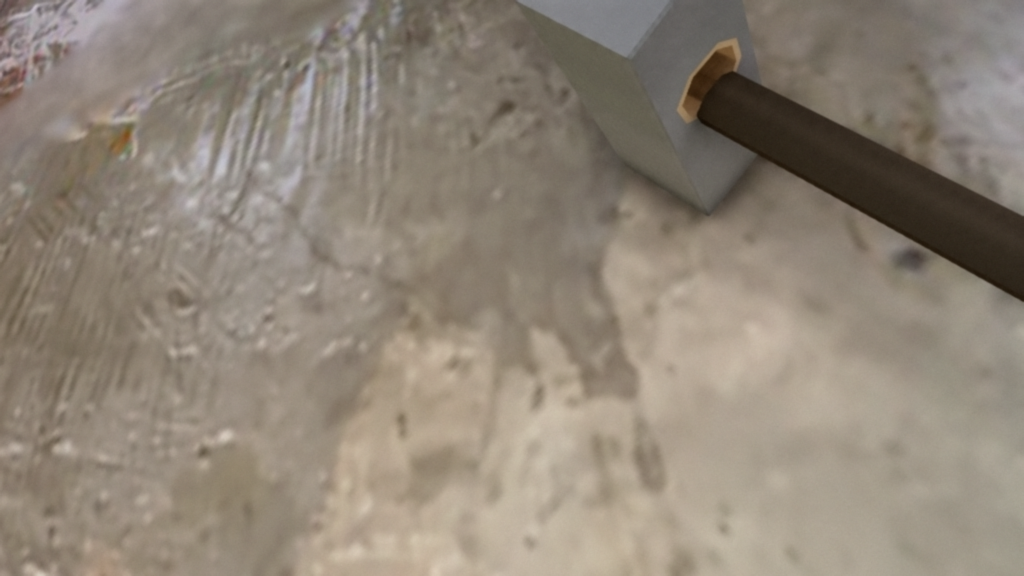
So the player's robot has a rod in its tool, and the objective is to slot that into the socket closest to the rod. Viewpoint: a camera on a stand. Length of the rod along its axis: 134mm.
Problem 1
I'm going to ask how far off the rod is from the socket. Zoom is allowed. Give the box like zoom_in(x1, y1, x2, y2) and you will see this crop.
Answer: zoom_in(590, 0, 850, 260)
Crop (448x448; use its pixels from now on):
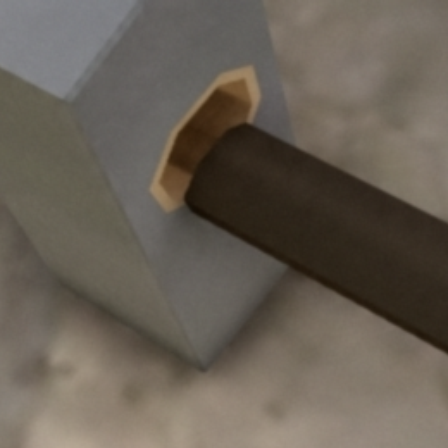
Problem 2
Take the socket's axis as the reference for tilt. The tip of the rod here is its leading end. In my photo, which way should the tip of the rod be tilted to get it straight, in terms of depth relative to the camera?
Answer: Away from the camera
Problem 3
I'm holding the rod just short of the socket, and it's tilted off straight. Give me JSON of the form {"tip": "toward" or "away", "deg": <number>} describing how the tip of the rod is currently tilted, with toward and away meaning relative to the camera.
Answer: {"tip": "toward", "deg": 2}
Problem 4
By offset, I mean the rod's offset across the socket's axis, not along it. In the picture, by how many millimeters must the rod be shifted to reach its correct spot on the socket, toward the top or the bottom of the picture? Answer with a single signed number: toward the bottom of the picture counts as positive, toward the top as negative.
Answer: -1.9 mm
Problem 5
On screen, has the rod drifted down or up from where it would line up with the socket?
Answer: Down
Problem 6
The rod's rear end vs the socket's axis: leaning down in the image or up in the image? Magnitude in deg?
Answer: 1 degree down
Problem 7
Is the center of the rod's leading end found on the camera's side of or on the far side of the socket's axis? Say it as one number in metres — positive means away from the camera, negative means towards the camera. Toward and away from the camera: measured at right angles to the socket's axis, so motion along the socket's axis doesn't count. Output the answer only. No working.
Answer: +0.0046
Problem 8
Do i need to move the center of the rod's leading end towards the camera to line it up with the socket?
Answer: yes
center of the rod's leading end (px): (216, 169)
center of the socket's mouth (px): (206, 143)
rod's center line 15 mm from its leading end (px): (333, 231)
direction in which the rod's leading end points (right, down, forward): [-0.69, -0.55, 0.46]
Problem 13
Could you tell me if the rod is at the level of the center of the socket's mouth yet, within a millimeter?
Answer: yes
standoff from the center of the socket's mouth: 0.0004 m
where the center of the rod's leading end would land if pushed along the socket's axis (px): (213, 167)
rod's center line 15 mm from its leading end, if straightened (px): (333, 228)
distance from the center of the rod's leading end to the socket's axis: 0.0050 m
